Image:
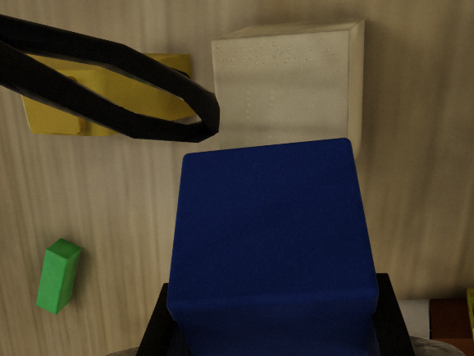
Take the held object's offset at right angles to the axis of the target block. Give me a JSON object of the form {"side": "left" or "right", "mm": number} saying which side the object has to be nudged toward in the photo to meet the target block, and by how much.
{"side": "left", "mm": 6.2}
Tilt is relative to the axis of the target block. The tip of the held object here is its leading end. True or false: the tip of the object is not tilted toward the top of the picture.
False
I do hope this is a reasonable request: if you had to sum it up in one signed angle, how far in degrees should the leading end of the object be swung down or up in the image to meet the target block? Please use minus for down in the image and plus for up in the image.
-27°
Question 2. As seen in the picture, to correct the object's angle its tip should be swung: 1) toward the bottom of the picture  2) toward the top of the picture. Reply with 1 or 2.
1
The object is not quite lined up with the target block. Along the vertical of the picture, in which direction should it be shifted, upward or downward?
Upward
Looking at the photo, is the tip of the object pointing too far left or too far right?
It's pointing too far left.
